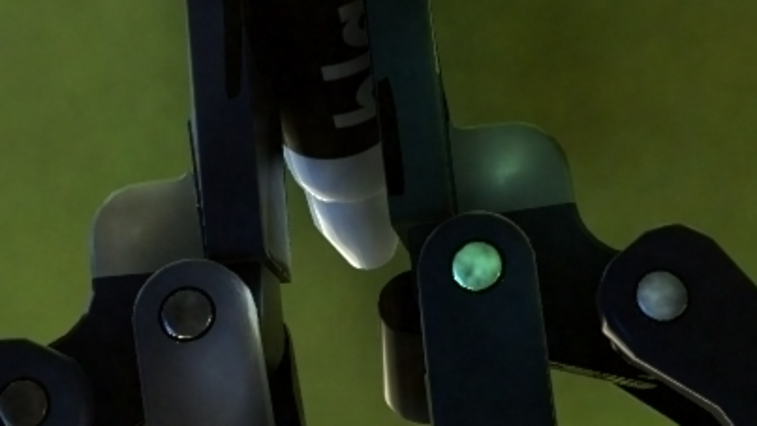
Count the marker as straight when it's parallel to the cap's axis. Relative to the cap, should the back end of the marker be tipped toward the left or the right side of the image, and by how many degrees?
Toward the right side, 2 degrees
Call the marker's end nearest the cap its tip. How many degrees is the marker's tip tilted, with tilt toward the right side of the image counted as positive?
2°
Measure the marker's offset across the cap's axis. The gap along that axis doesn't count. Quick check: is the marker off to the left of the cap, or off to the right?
It's off to the left.
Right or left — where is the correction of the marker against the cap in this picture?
Right
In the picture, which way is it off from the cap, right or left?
left
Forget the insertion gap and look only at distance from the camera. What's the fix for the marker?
Move it away from the camera.
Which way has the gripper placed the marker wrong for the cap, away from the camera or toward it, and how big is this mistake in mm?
Toward the camera, 3.2 mm.
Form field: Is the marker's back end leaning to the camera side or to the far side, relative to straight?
The back end leans 3° to the camera side.
